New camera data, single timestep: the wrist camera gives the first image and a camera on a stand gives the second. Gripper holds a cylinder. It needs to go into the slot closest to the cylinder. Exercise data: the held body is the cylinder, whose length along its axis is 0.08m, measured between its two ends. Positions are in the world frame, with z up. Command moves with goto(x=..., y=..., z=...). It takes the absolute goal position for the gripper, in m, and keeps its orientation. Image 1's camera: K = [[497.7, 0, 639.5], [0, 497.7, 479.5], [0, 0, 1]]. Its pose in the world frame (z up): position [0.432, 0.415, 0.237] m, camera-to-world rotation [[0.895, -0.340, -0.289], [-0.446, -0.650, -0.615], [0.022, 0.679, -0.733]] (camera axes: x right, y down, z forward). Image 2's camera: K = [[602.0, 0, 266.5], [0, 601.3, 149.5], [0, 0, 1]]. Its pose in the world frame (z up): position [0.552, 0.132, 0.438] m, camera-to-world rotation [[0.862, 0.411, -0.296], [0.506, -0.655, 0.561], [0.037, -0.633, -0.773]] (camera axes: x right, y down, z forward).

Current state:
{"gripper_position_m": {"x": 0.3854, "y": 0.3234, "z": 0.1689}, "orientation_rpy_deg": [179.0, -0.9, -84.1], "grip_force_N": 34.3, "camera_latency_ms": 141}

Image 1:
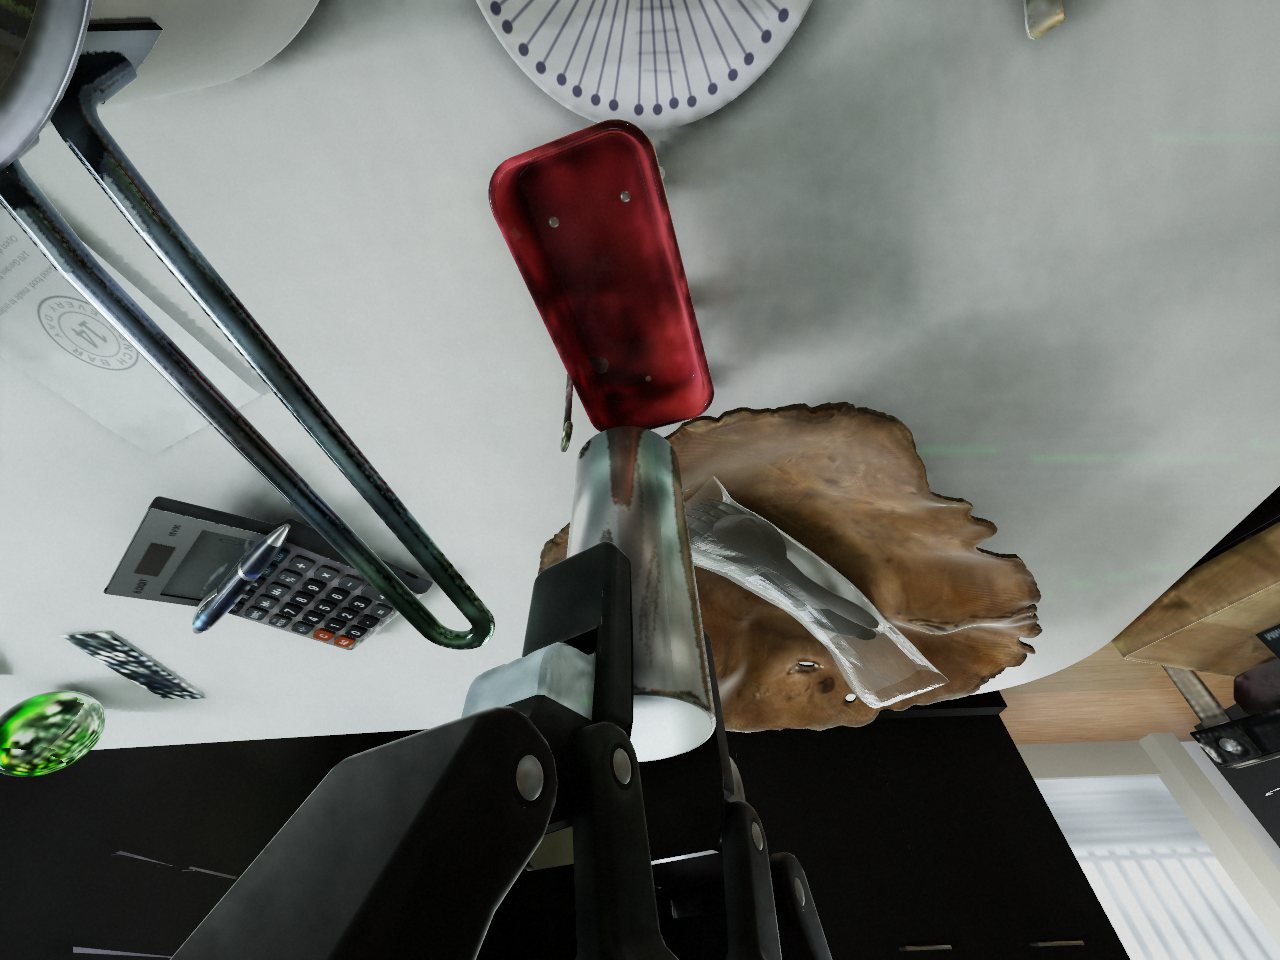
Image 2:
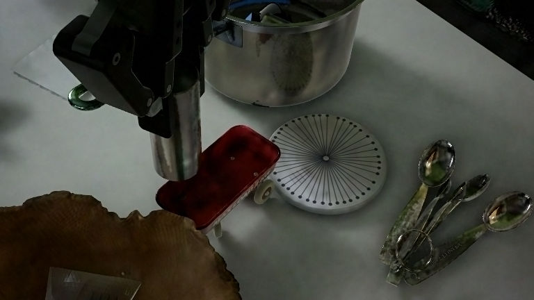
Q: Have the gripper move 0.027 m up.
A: goto(x=0.3854, y=0.3234, z=0.1959)
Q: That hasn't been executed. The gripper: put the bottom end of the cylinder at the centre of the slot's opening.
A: goto(x=0.3979, y=0.3545, z=0.1308)
